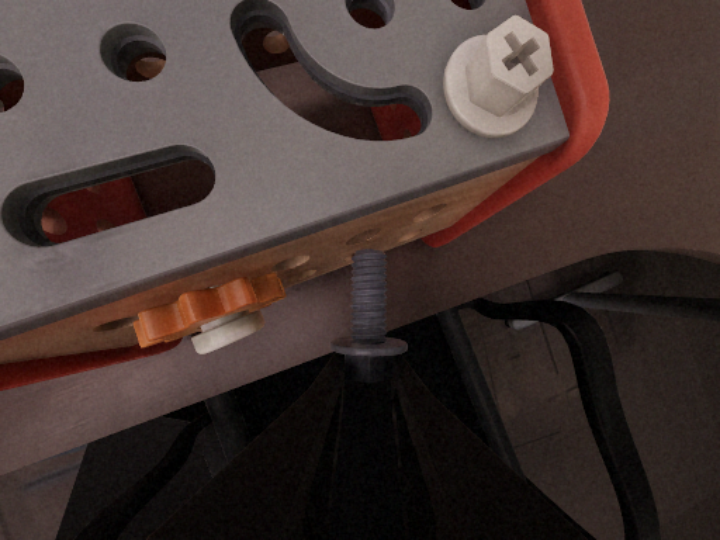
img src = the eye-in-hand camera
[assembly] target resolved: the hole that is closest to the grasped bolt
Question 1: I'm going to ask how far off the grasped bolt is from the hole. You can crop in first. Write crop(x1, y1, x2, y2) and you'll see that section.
crop(280, 130, 520, 370)
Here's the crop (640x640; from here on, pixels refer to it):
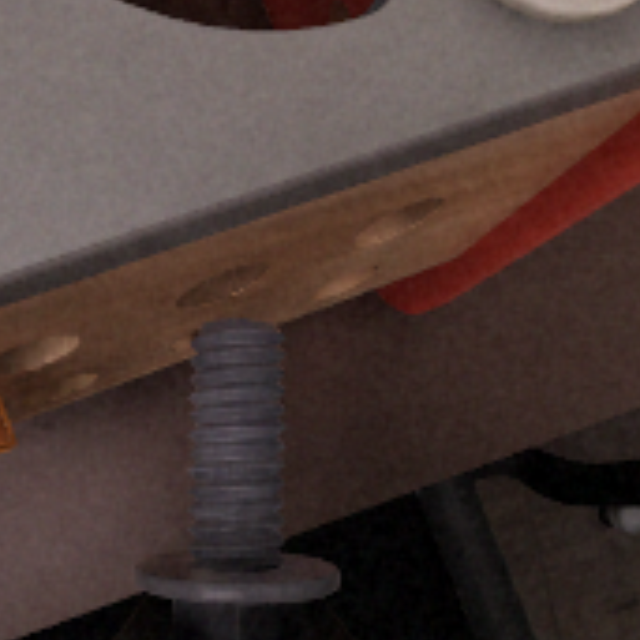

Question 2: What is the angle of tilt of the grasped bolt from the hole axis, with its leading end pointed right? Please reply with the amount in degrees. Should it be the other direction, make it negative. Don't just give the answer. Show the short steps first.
Leading end at [241, 327]
50 mm back along its center line: [237, 638]
If it were straight, that would be at [362, 616]
The difference has a component of 123.3 px left
At about 6.34 px/mm, that's 123.3 / 6.34 = 19.4 mm
Its tail end leans asin(19.4 / 50) = 23° that way, so its leading end points right
Final answer: 23
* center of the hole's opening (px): [222, 287]
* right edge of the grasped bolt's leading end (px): [284, 326]
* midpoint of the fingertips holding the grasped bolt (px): [234, 614]
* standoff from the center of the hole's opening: 8.5 mm
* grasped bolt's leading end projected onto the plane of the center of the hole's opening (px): [221, 281]
